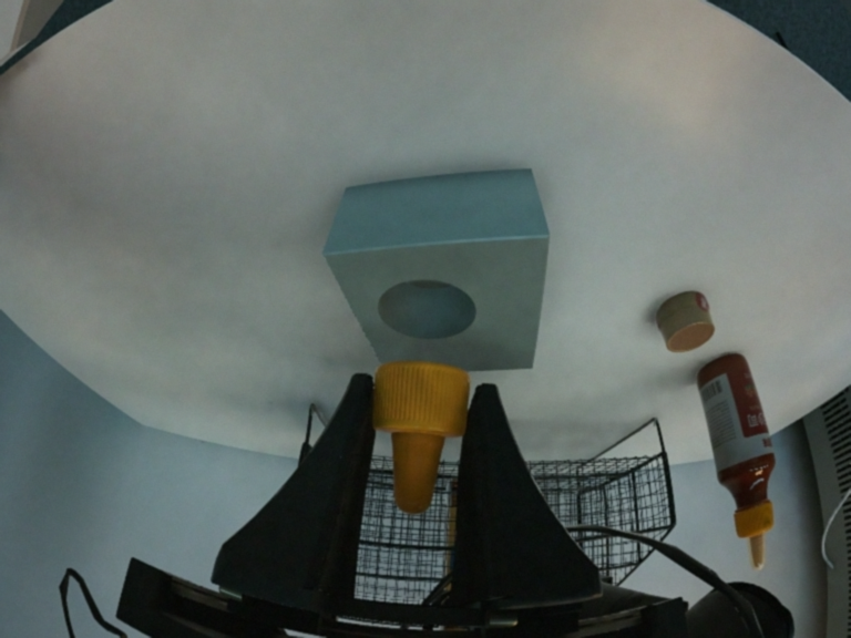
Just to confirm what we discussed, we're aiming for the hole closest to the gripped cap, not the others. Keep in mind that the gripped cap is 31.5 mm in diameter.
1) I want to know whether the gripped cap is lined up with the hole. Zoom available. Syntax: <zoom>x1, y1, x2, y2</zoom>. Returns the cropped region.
<zoom>270, 150, 660, 540</zoom>
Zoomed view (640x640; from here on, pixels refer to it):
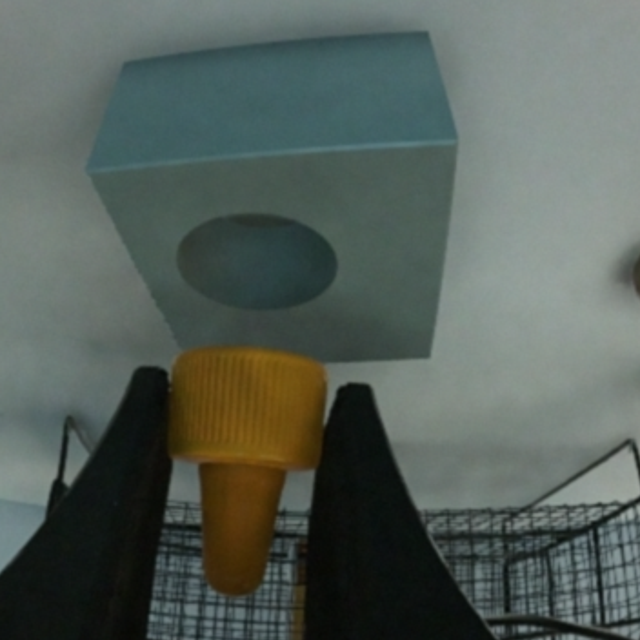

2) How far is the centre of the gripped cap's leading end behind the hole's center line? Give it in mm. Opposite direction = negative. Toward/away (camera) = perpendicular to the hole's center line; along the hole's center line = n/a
-3.5

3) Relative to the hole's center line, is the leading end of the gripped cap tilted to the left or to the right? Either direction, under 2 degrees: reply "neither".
neither

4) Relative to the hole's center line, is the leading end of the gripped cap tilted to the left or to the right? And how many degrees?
Right, 0.5 degrees

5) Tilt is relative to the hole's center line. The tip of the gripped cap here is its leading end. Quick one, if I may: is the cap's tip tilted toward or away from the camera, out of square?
Toward
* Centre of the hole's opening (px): (256, 266)
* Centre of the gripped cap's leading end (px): (250, 367)
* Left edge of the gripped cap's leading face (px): (173, 360)
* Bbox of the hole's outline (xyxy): [176, 213, 337, 310]
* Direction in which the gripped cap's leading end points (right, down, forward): [0.07, -0.92, 0.37]
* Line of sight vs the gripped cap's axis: 76.5 degrees
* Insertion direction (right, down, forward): [0.06, -0.81, 0.58]
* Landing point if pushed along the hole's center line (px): (258, 257)
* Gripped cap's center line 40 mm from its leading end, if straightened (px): (236, 565)
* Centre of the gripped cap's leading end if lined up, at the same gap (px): (248, 374)
